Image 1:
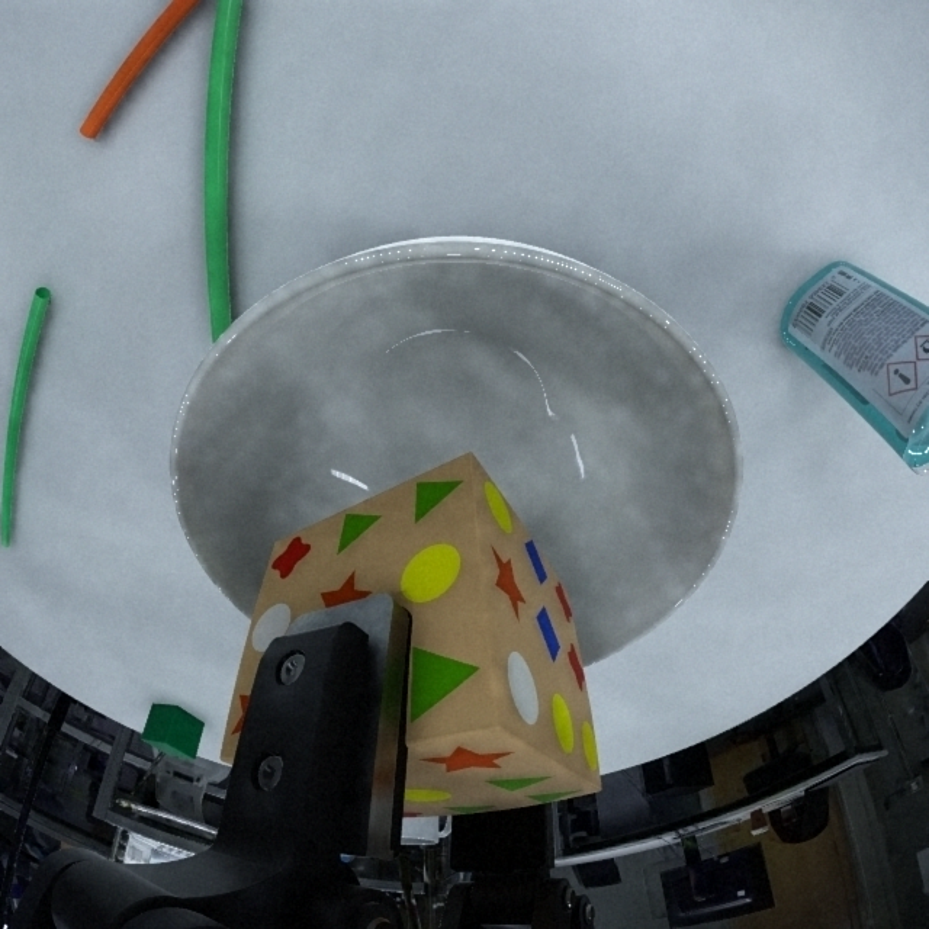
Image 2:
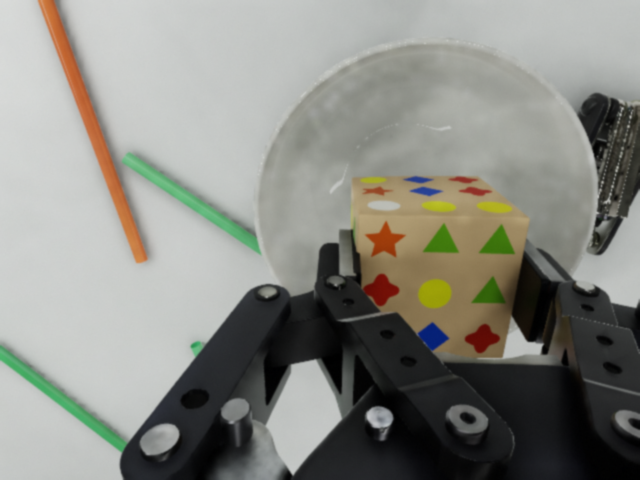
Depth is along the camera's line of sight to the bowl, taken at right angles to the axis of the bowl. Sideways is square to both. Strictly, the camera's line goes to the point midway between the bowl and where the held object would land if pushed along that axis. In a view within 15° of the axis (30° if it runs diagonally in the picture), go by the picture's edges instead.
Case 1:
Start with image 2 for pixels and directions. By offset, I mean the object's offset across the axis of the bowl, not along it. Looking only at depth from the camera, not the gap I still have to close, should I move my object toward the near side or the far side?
Toward the near side.
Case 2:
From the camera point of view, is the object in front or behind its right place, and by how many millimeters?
Behind, 2 mm
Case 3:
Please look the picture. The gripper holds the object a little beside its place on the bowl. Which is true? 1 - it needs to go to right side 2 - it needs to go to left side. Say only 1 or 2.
1
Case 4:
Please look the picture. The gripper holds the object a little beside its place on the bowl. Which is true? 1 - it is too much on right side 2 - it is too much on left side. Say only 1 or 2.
2
